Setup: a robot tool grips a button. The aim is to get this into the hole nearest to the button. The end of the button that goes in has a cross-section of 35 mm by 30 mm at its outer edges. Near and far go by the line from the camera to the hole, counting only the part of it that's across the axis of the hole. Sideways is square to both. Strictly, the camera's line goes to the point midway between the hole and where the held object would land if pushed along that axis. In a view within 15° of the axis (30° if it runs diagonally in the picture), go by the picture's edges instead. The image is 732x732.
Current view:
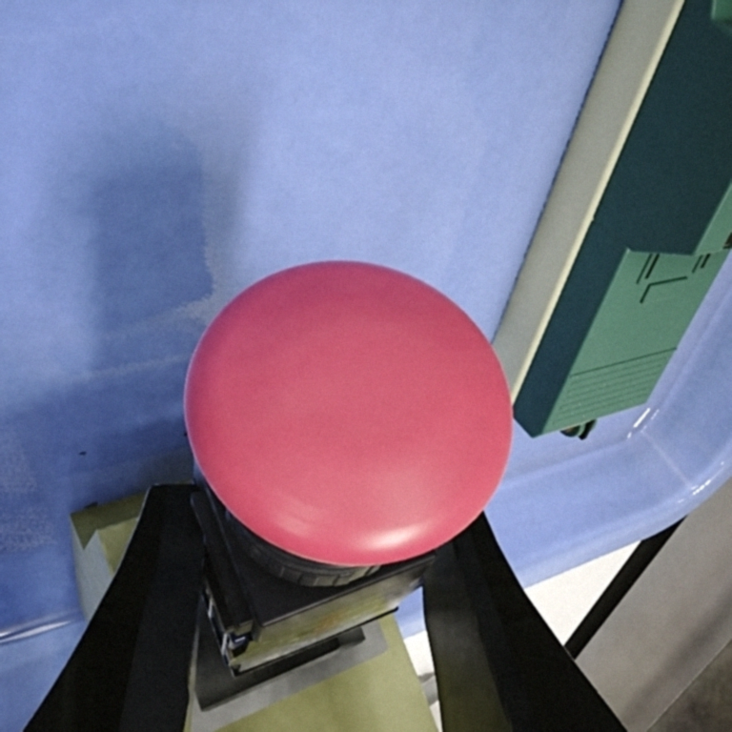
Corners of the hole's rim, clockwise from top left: [149, 552], [313, 498], [366, 640], [202, 714]
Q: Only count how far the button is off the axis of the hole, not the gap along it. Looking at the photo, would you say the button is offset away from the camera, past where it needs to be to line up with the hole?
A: Yes
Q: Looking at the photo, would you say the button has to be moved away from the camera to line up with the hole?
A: No
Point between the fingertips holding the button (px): [305, 519]
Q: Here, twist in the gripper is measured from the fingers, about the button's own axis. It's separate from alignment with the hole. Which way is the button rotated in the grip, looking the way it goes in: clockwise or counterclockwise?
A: counterclockwise
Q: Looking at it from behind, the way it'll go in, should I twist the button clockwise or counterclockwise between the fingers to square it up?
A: clockwise
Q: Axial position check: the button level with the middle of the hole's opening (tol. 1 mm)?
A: No
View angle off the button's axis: 16.7°
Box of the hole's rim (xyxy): [149, 498, 366, 714]
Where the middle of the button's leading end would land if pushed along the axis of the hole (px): [268, 582]
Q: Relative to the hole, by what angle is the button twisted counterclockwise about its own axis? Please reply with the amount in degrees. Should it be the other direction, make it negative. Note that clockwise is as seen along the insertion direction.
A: -1.3
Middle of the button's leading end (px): [289, 570]
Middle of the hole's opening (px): [261, 598]
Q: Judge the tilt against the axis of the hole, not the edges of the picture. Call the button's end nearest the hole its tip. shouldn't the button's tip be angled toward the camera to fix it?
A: yes
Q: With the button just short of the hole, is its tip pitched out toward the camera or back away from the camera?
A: Back away from the camera
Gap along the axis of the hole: 13.5 mm
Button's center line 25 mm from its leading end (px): [305, 529]
